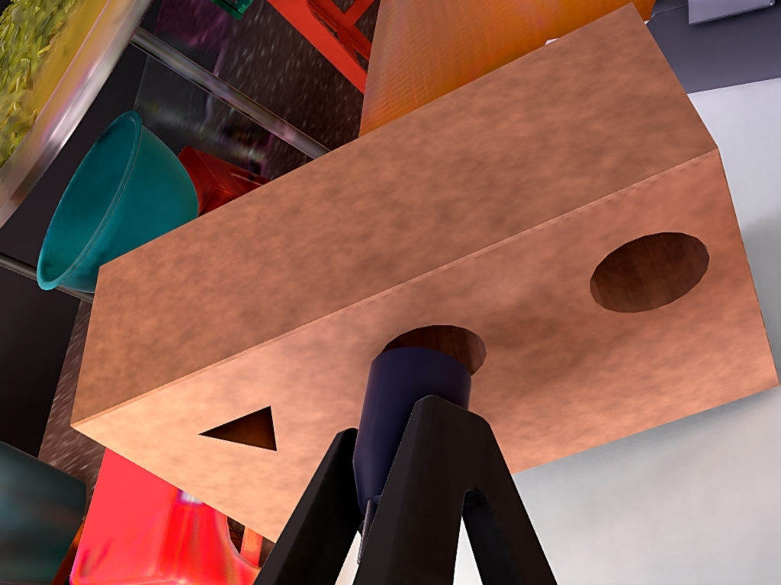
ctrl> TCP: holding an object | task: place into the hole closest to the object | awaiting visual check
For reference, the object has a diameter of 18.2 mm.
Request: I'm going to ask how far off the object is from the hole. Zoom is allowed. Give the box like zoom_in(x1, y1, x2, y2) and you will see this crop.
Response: zoom_in(260, 270, 540, 550)
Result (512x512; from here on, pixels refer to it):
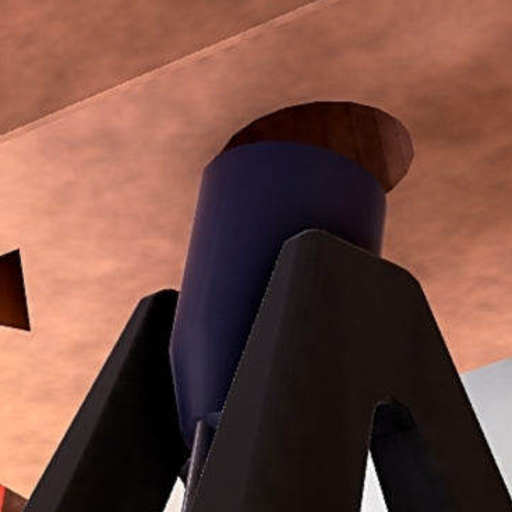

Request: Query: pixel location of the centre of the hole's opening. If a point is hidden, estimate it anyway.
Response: (315,163)

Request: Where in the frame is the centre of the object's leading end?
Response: (292,196)

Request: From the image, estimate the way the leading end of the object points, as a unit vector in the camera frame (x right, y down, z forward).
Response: [0.15, -0.77, 0.63]

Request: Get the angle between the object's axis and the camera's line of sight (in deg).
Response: 57°

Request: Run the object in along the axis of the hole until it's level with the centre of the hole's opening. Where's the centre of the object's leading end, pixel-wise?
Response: (286,153)

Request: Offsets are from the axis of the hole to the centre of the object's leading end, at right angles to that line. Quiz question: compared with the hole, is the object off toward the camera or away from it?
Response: Toward it

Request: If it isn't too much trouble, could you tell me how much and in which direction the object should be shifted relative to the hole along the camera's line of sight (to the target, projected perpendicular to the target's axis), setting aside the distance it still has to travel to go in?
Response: 2.5 mm away from the camera

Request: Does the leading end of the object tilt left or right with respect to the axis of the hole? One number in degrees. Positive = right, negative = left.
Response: 15

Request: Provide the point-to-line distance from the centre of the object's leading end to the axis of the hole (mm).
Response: 3.7 mm
